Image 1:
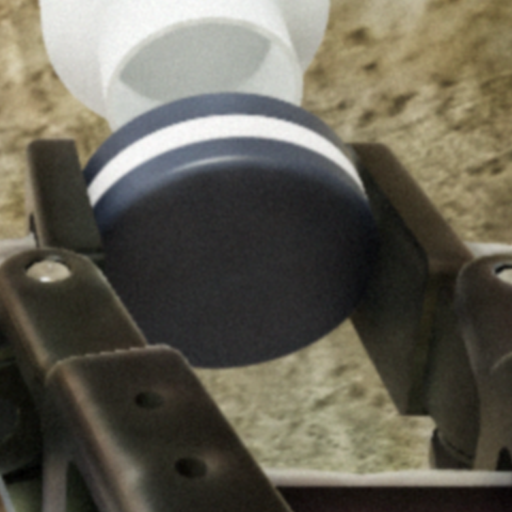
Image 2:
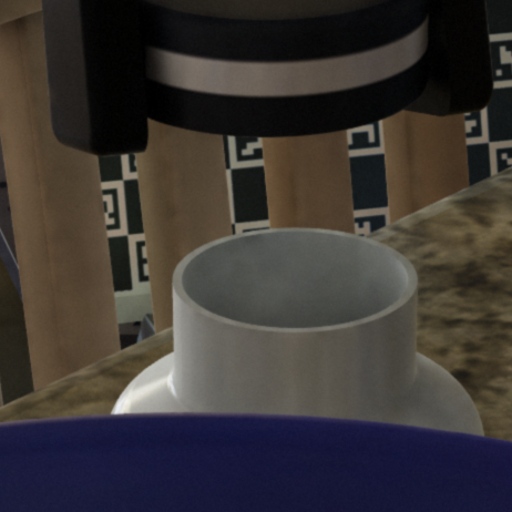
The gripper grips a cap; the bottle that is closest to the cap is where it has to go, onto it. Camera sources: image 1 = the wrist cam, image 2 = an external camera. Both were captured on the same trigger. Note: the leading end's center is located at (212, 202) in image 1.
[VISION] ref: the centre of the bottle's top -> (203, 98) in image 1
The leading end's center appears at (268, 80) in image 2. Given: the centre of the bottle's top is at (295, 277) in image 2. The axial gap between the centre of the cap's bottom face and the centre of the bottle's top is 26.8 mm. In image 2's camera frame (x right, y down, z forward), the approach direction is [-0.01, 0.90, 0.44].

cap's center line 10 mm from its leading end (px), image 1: (224, 251)
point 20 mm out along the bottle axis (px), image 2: (295, 134)
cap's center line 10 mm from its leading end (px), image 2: (267, 4)
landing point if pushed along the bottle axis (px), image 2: (269, 274)
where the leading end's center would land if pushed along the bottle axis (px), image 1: (187, 88)
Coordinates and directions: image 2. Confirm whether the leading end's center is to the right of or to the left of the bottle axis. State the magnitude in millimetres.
left, 3.3 mm
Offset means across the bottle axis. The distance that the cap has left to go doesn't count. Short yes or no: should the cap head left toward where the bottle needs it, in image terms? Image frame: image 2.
No
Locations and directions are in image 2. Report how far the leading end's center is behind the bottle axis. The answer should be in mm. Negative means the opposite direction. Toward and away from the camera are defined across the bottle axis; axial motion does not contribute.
1.0
